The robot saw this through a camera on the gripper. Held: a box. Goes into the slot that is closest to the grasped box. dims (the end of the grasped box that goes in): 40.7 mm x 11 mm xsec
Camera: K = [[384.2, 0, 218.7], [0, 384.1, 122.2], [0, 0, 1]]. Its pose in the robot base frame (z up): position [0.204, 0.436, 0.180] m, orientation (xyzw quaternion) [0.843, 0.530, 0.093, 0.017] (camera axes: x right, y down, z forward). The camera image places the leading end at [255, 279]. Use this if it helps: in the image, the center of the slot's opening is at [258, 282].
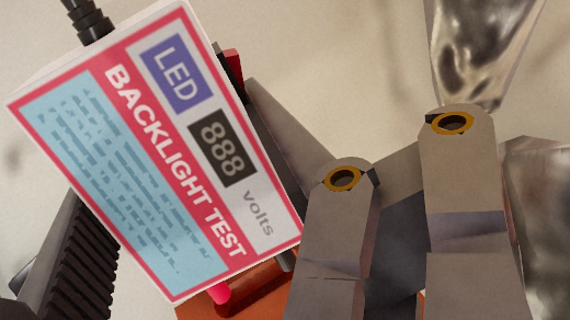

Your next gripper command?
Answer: Tilt the box's back end 9° right and 18° down in the image, pivoting on its leading end. Turn it 9° counterclockwise, as seen from its back end. Then slide it straight in.
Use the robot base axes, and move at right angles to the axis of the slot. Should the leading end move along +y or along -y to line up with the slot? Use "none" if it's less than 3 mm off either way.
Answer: none
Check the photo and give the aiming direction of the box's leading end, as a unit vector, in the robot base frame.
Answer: [0.97, 0.10, -0.22]
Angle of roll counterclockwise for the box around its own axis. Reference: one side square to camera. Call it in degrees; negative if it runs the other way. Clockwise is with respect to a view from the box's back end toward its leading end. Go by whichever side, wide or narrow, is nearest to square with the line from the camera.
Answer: -15
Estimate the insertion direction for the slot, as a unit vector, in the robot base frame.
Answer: [0.83, 0.07, -0.55]
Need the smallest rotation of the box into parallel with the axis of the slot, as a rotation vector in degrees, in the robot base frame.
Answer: [-2, 20, -1]
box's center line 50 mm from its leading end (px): [194, 189]
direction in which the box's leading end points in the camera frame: [0.46, 0.79, 0.39]
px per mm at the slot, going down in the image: 2.5
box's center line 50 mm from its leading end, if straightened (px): [211, 221]
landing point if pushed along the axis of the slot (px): [257, 282]
